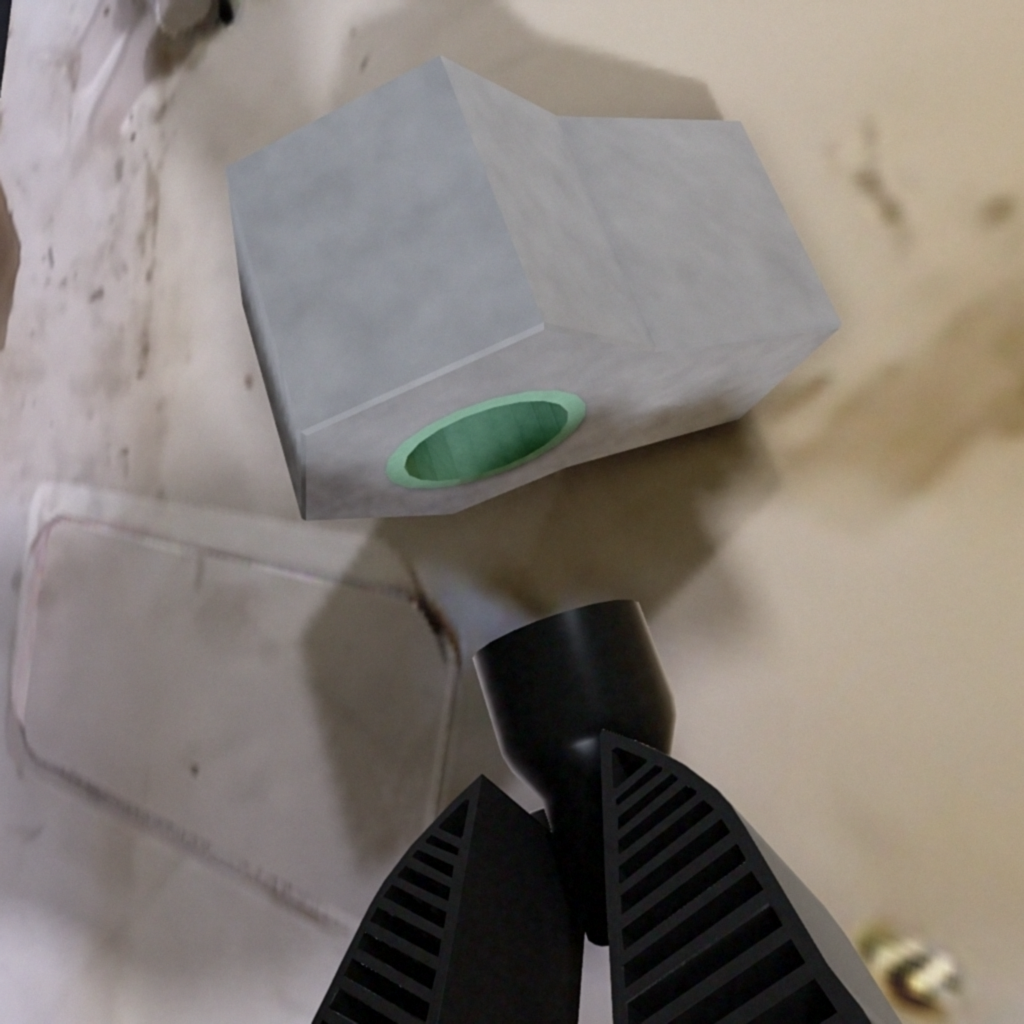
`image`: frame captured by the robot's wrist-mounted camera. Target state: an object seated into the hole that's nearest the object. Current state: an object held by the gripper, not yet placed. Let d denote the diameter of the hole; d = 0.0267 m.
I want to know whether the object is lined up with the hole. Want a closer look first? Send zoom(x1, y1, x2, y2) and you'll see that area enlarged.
zoom(320, 250, 820, 750)
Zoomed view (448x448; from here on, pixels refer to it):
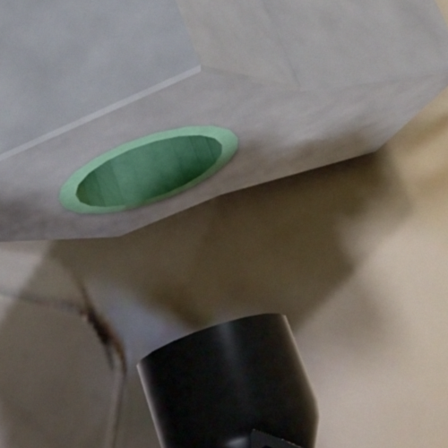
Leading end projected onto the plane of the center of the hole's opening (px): [153, 179]
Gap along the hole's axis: 31 mm
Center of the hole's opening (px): [149, 173]
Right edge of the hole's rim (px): [222, 147]
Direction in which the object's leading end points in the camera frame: [-0.30, -0.89, 0.33]
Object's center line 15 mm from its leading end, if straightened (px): [242, 430]

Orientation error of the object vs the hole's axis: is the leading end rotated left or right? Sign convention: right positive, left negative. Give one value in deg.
1

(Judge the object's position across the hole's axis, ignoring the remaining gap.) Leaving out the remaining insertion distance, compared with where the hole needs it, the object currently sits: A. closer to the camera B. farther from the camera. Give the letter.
B

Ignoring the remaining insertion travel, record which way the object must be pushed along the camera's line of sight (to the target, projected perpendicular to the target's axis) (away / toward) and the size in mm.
Toward, 3 mm

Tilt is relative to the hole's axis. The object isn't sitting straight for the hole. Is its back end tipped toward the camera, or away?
Toward

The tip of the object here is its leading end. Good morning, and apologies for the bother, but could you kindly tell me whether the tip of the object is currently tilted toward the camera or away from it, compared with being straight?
Away
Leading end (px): [211, 343]
